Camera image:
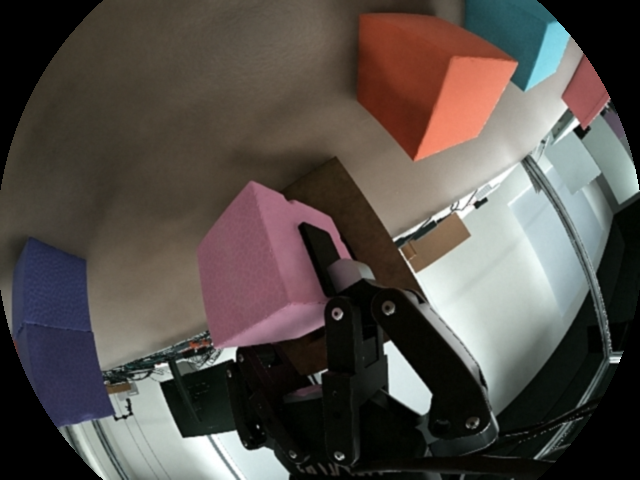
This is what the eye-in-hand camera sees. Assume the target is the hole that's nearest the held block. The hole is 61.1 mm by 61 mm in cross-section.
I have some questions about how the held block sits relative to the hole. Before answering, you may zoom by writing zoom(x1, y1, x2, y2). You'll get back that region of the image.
zoom(220, 130, 480, 390)
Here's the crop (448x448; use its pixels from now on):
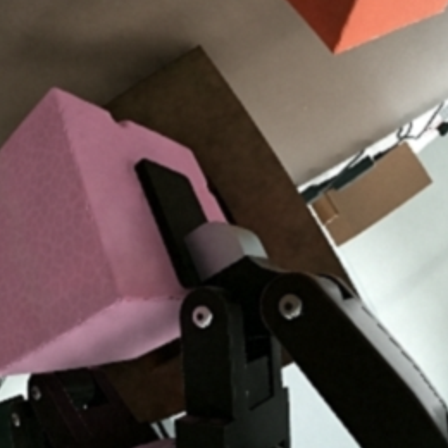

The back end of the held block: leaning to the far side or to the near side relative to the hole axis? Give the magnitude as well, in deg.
Far side, 19°

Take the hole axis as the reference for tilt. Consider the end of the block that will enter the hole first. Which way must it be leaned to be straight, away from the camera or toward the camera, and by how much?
Away from the camera, 19°

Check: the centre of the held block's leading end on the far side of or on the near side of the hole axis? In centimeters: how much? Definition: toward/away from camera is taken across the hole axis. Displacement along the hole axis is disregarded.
Far side, 0.32 cm

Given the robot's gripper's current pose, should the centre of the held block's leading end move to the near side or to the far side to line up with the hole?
Near side

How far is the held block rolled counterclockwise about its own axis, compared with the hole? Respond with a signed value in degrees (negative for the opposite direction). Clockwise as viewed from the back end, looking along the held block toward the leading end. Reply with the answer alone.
-1

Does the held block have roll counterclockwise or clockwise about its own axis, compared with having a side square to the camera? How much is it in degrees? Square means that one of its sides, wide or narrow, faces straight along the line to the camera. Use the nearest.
Counterclockwise, 32°

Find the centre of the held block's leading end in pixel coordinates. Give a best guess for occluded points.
(162, 257)

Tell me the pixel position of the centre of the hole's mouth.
(179, 275)

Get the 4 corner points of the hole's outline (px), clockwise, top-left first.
(89, 245), (209, 173), (283, 306), (149, 372)

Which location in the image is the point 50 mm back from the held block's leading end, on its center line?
(53, 248)

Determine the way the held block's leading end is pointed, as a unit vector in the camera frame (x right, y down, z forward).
[0.58, 0.18, 0.79]

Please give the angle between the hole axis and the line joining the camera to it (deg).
16°

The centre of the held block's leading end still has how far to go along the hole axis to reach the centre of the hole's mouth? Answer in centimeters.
Can't tell exactly at this size: roughly 0.00 to 1.60 cm. A closer look would help.

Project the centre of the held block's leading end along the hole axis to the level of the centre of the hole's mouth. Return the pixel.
(172, 258)
